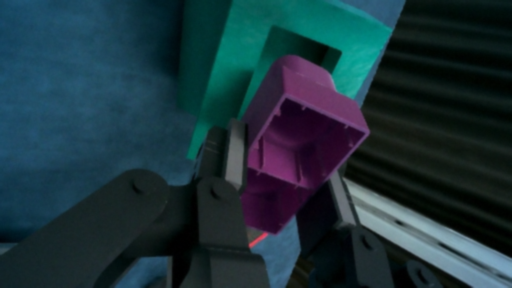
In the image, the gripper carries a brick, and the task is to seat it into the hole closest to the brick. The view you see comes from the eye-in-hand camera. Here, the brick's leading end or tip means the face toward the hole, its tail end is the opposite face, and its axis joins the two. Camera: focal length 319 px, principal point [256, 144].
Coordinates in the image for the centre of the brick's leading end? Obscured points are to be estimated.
[276, 117]

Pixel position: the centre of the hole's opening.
[279, 102]

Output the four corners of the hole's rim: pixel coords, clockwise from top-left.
[271, 23], [343, 51], [286, 164], [226, 146]

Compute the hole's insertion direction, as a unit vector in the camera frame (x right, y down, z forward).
[0.02, -0.52, 0.85]

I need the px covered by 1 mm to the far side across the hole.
1.9

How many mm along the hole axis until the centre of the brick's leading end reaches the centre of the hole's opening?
11 mm

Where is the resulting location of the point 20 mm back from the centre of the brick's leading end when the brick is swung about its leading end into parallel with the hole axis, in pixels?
[277, 141]

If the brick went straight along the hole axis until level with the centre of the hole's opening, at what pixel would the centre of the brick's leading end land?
[275, 107]

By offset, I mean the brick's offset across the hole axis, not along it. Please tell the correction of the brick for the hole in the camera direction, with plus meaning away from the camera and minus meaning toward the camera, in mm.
-2 mm

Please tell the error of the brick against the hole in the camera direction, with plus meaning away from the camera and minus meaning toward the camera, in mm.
+2 mm

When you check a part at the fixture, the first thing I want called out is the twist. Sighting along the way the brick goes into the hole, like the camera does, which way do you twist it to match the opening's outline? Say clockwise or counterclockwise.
counterclockwise

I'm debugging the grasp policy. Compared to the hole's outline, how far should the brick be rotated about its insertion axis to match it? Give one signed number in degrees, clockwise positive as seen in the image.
-6.4°

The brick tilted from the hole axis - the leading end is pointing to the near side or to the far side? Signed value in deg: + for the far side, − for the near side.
-7.4

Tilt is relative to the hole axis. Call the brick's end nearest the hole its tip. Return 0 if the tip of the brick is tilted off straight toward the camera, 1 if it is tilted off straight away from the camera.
0

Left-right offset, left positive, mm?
2 mm
